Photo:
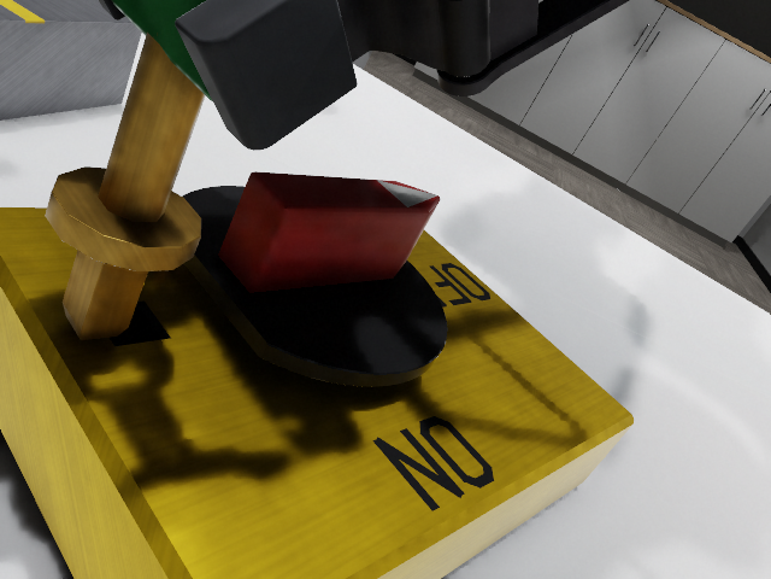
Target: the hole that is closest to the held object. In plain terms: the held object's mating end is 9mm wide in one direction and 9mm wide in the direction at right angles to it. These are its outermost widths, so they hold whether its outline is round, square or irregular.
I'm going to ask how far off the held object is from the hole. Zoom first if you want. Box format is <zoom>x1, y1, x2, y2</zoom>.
<zoom>0, 120, 290, 410</zoom>
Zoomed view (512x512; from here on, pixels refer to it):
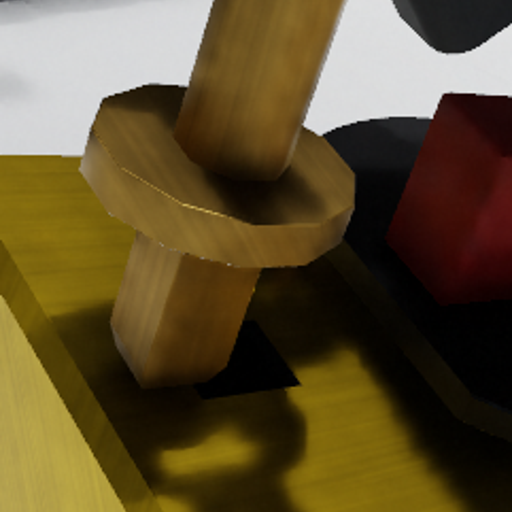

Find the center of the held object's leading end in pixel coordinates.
[161, 365]

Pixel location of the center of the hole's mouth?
[229, 357]

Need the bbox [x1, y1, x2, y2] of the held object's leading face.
[108, 337, 214, 394]

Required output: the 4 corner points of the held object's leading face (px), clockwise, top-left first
[108, 344], [182, 337], [214, 385], [139, 394]

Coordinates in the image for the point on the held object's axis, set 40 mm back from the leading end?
[271, 30]

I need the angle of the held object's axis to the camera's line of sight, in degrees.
52°

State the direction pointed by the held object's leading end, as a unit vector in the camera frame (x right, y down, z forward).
[-0.44, 0.78, 0.44]

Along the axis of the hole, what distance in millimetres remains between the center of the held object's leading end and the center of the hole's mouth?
1 mm

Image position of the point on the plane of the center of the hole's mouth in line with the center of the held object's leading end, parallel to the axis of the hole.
[159, 372]

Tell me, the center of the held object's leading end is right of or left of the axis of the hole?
Left

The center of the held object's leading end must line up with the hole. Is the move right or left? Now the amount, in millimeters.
Right, 6 mm

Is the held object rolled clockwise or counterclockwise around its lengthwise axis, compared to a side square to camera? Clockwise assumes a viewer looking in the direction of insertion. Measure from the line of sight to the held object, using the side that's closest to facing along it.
Counterclockwise

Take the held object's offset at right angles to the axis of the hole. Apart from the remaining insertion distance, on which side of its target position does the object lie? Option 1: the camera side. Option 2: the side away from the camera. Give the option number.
1

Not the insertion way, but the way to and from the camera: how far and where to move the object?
6 mm farther from the camera
